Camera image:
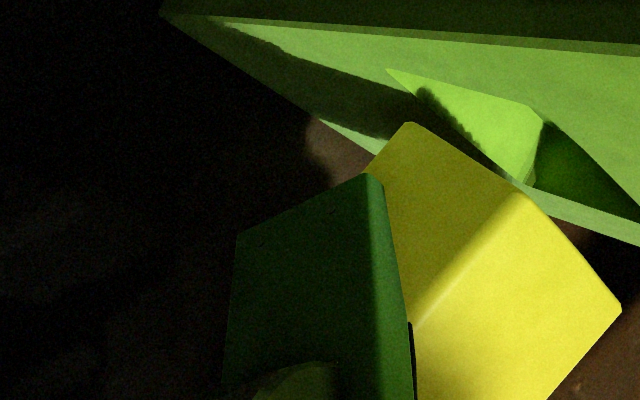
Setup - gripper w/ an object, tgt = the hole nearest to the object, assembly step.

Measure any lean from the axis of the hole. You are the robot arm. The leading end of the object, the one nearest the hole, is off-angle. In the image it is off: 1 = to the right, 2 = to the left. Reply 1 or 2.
1
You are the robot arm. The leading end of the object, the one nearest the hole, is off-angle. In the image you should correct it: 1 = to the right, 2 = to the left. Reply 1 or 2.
2
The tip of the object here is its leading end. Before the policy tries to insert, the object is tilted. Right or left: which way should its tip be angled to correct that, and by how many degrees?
Left, 12 degrees
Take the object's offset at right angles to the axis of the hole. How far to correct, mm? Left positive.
2.9 mm
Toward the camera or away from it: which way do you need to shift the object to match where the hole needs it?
Toward
